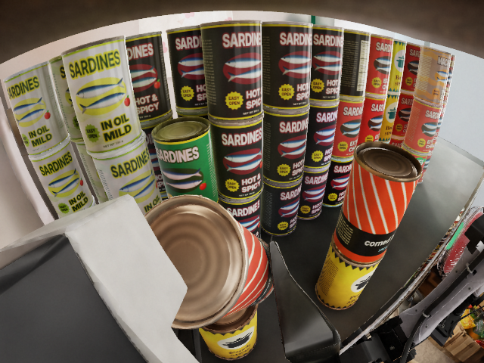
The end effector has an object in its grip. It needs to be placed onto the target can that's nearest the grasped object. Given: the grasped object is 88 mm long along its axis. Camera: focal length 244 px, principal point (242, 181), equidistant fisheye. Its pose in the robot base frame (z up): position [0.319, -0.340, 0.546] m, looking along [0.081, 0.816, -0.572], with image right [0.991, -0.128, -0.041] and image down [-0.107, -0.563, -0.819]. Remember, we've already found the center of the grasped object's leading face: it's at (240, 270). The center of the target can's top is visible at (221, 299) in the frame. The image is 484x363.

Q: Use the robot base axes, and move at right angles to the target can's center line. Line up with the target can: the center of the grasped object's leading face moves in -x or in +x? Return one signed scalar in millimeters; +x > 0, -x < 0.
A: -16.5
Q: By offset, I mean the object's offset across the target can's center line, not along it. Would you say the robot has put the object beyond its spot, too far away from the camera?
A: Yes
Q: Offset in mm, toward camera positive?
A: -10.7 mm
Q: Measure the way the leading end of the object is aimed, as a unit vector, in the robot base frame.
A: [0.29, 0.48, -0.83]
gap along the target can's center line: 19.1 mm
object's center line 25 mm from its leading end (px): (229, 269)
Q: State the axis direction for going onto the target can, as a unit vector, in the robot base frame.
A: [0.00, 0.00, -1.00]
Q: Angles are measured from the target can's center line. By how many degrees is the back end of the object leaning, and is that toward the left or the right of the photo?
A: 17.8°, toward the left.
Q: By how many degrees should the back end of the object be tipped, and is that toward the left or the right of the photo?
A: 17.8°, toward the right.
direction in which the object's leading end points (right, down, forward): [0.27, 0.38, 0.89]
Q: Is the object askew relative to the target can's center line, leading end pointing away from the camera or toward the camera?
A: away
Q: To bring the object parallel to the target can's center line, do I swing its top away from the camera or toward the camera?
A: away
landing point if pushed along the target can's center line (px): (242, 284)
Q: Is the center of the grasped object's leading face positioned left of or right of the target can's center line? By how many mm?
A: right, 16.8 mm
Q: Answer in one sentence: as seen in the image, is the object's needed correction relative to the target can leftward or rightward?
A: Its needed correction is leftward.
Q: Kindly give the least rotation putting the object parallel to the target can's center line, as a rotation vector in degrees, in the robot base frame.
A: [-29, 18, 0]
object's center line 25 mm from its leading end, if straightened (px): (239, 248)
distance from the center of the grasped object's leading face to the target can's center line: 19.9 mm
